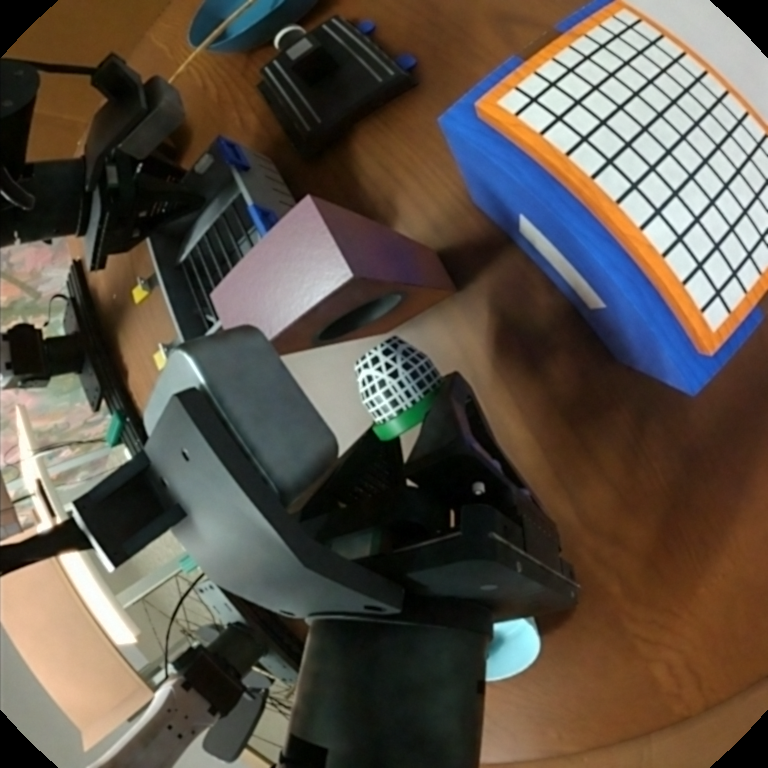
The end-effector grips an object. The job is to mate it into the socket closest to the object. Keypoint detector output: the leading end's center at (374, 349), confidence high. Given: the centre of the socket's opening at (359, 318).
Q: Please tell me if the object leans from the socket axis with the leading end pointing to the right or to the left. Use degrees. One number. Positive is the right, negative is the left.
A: -8

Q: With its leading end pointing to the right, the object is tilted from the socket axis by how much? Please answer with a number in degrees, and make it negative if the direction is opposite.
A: -8

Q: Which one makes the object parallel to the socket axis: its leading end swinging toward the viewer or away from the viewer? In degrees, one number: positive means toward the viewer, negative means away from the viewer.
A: -2

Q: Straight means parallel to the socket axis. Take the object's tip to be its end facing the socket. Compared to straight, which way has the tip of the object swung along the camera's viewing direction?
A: Toward the camera

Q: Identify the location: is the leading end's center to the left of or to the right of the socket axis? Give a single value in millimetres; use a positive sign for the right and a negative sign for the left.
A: 0

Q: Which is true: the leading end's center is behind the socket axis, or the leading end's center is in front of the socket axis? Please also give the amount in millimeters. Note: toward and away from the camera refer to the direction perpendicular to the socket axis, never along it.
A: Unclear from this view: somewhere between 1 mm in front and 10 mm behind. I'd look again from closer, or from another side.

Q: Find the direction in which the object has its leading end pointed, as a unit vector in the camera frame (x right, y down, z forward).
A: [-0.57, -0.82, -0.02]

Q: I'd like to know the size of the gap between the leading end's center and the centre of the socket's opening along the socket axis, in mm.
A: 17

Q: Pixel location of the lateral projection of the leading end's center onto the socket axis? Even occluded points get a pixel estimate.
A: (375, 348)

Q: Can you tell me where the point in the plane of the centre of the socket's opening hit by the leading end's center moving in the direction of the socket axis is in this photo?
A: (359, 319)

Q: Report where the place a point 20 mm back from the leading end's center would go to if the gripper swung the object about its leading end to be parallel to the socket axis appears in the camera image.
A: (394, 386)

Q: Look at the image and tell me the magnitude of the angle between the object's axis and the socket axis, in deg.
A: 8
